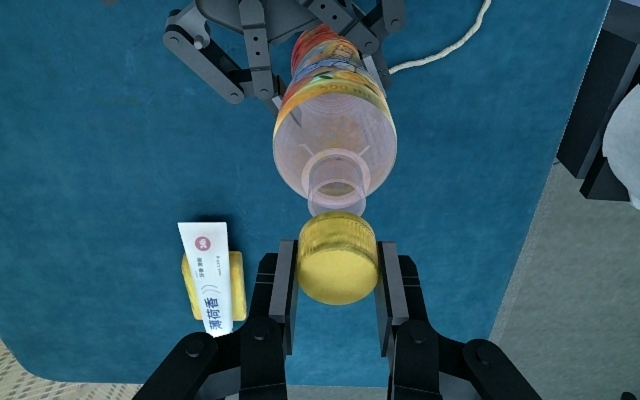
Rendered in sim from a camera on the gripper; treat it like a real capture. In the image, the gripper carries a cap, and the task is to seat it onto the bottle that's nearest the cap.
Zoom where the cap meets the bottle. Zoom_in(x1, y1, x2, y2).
zoom_in(270, 170, 420, 320)
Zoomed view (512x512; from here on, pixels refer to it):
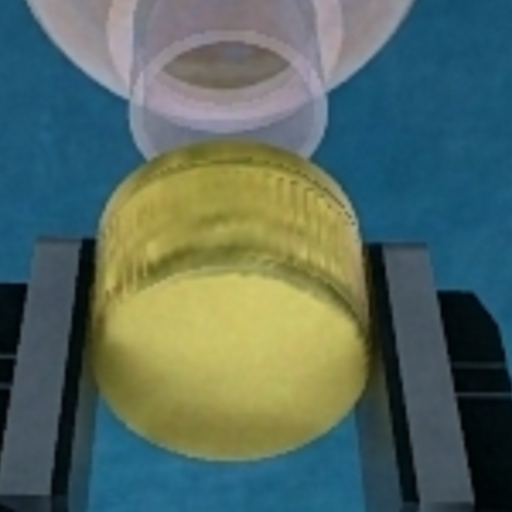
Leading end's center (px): (228, 246)
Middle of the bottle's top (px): (227, 115)
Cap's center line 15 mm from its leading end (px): (230, 335)
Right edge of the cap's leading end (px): (359, 244)
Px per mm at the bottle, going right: 7.9
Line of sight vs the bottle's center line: 35°
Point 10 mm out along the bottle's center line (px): (228, 161)
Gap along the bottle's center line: 20.9 mm
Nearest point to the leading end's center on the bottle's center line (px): (229, 218)
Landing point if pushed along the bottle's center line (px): (226, 142)

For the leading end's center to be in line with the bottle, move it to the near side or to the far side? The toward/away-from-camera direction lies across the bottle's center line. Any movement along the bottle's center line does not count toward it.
Near side

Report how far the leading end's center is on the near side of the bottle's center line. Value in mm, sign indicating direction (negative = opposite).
-4.3

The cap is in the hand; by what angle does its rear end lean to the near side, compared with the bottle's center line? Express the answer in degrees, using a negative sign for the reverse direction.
1

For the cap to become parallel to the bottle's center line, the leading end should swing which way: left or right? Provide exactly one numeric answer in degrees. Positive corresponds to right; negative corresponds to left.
0

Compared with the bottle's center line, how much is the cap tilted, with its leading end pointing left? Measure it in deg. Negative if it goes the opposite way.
0
